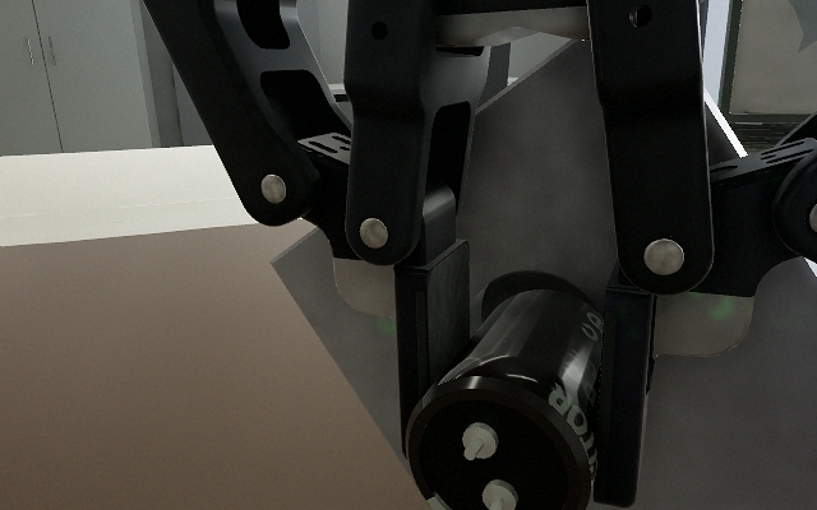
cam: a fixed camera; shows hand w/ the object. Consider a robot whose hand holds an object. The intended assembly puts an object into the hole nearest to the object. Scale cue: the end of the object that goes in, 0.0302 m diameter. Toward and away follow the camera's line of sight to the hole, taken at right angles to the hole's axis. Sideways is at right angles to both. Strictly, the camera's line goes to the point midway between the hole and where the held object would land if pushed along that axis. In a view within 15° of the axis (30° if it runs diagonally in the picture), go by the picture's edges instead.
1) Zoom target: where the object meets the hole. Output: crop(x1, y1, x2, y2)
crop(400, 130, 780, 510)
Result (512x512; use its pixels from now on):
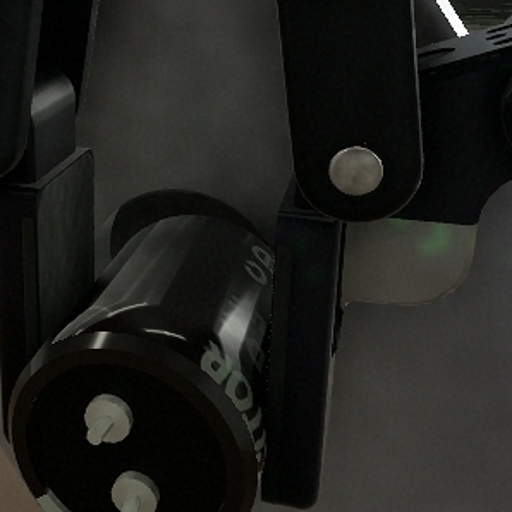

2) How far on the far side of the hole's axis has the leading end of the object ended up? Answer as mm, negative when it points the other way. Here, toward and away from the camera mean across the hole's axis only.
0.4

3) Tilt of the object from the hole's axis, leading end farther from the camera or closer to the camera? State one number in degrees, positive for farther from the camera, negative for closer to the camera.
1

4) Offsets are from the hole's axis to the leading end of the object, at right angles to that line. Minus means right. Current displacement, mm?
-4.5 mm
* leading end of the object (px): (201, 302)
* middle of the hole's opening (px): (181, 279)
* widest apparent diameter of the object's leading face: 194 px
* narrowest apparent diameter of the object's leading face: 167 px
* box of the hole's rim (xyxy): [91, 189, 279, 364]
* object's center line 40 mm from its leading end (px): (130, 438)
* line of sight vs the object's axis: 27 deg
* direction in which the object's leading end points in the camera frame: [0.41, -0.27, 0.87]
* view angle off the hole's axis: 28 deg
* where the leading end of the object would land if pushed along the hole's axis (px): (204, 295)
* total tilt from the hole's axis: 1 deg
